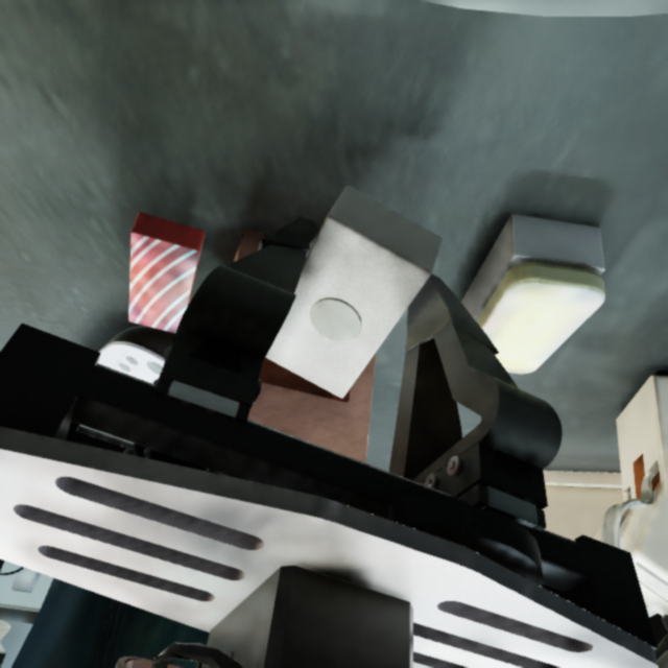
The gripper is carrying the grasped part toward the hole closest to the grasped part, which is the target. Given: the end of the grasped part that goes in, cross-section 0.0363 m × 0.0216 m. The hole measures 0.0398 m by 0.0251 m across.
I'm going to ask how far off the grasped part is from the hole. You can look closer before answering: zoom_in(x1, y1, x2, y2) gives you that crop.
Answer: zoom_in(130, 110, 460, 440)
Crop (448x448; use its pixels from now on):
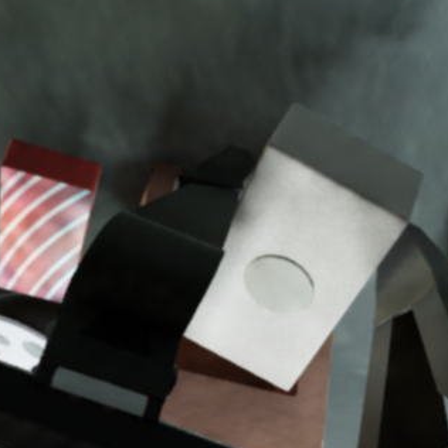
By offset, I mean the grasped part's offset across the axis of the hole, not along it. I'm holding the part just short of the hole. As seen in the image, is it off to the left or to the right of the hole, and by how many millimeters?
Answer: To the left, 1.4 mm
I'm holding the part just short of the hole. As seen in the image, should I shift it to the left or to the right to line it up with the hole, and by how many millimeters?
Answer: To the right, 1.4 mm
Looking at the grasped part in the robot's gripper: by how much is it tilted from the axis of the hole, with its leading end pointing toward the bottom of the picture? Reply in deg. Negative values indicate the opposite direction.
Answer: 14.5
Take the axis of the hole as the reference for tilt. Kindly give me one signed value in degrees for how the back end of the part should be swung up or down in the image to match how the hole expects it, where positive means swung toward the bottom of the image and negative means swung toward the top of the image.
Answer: +14.5°
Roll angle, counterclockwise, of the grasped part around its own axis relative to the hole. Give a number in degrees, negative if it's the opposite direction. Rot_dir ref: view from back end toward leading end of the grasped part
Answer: -17.8
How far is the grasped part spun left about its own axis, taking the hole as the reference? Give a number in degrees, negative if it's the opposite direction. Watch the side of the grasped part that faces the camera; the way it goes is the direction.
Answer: 17.8
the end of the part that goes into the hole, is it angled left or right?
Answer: left
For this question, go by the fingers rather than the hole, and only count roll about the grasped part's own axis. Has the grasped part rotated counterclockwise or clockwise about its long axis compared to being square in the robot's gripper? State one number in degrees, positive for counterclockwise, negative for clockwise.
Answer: -12.2
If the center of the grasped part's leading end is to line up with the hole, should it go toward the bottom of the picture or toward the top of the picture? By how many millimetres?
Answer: 1.7 mm up
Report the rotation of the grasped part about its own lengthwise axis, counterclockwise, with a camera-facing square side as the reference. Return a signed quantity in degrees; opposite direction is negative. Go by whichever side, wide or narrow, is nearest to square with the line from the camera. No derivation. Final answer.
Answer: 2.5
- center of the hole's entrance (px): [240, 345]
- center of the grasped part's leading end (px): [244, 338]
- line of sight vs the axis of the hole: 27.5°
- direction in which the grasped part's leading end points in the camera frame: [-0.37, 0.61, 0.70]
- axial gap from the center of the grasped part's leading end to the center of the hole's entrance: 9.1 mm
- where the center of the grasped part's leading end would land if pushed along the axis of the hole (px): [236, 349]
